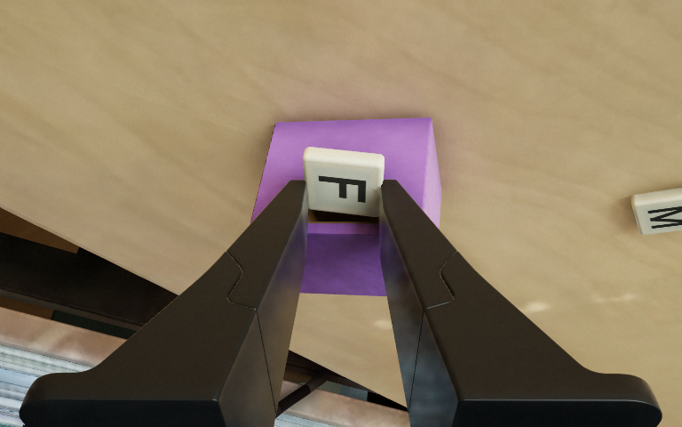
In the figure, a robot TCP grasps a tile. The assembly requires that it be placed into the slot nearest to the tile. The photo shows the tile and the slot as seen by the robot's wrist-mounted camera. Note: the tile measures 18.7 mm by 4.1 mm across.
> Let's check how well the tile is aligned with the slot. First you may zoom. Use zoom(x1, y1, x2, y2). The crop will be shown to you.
zoom(260, 90, 420, 250)
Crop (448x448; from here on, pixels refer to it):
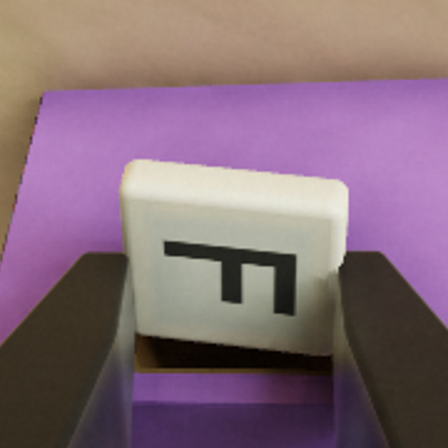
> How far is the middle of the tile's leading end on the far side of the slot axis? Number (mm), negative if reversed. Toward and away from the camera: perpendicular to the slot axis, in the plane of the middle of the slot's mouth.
-0.5
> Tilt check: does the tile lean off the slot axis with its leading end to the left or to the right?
left
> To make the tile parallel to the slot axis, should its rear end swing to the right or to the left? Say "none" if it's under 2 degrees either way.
left
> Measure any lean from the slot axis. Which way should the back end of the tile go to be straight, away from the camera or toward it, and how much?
Toward the camera, 3 degrees.
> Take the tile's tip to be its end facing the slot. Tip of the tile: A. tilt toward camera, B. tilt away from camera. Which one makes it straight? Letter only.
B
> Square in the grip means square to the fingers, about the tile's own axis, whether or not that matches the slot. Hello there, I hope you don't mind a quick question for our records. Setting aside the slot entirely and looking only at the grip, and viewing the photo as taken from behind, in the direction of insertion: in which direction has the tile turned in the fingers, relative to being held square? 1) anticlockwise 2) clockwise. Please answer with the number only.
2
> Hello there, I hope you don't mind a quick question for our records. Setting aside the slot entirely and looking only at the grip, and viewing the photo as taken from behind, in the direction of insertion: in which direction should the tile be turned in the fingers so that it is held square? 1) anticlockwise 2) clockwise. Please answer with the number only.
1
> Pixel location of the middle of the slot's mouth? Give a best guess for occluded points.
(239, 346)
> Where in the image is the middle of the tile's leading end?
(234, 332)
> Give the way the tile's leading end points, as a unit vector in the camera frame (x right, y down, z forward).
[0.01, 0.65, 0.76]
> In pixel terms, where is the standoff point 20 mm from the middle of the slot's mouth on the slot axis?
(189, 214)
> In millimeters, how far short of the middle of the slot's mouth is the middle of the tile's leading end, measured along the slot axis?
2.9 mm
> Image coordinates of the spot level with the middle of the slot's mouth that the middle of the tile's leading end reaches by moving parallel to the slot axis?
(241, 349)
